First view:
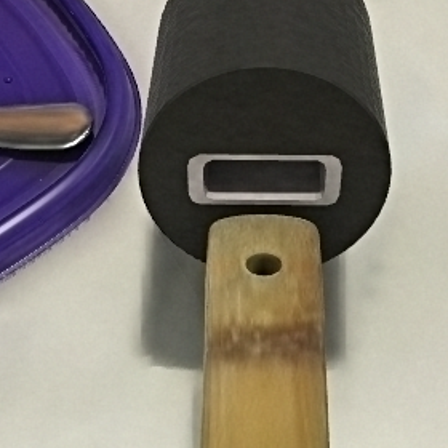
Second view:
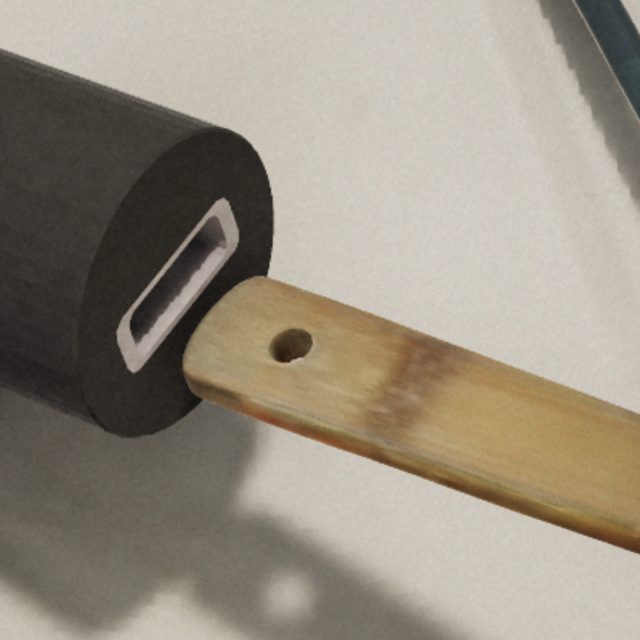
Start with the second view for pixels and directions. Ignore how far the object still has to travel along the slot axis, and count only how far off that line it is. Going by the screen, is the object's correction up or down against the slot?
The correction is up on the screen.

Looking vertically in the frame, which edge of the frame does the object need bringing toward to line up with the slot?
The top edge

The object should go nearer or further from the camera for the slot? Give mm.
Nearer, 8.5 mm.

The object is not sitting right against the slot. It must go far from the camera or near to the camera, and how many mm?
Near to the camera, by 8.5 mm.

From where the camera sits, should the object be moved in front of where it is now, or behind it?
in front
